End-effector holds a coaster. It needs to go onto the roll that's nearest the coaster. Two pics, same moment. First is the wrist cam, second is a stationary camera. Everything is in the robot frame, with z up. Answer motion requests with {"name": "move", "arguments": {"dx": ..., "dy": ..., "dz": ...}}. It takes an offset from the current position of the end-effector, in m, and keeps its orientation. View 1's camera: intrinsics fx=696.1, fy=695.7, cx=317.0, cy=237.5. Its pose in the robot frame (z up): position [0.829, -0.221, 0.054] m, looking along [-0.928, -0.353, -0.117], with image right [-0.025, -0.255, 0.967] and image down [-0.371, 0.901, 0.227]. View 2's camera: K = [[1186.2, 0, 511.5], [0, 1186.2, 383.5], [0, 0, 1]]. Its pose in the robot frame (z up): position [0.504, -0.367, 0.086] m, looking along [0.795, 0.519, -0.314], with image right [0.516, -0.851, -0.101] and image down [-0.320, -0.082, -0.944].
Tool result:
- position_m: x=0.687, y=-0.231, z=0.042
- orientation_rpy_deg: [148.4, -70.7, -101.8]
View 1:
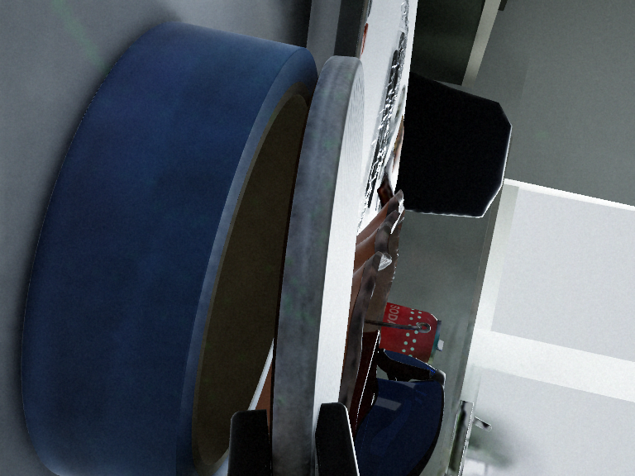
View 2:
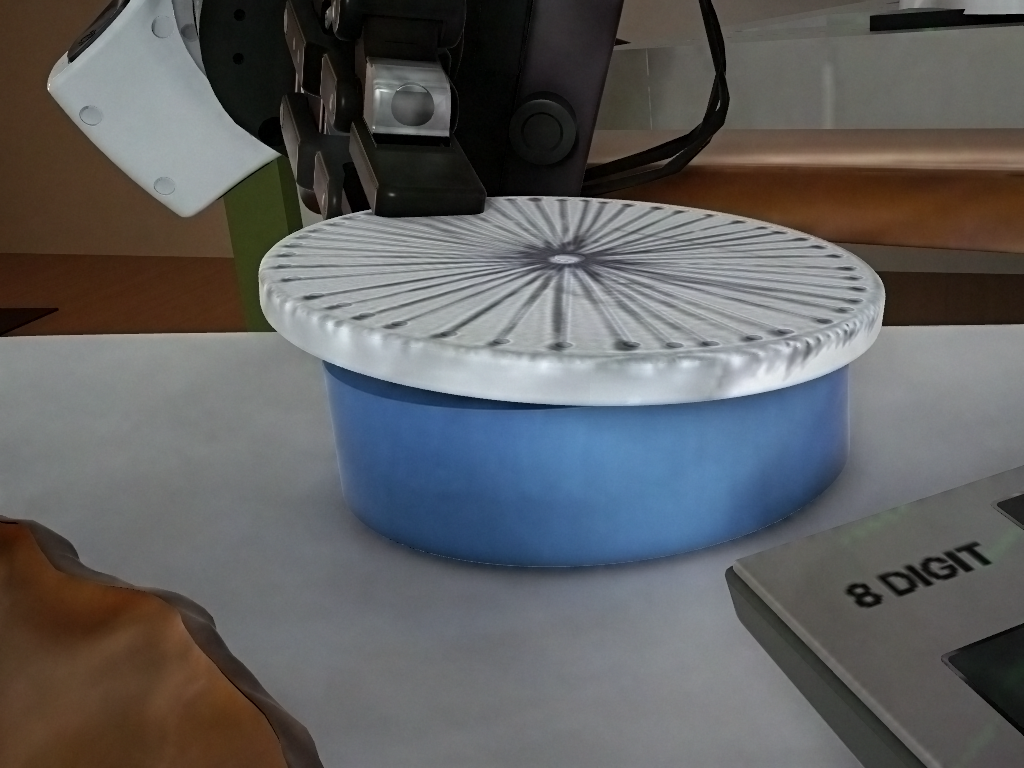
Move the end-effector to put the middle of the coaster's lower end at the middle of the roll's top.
{"name": "move", "arguments": {"dx": 0.015, "dy": 0.006, "dz": -0.008}}
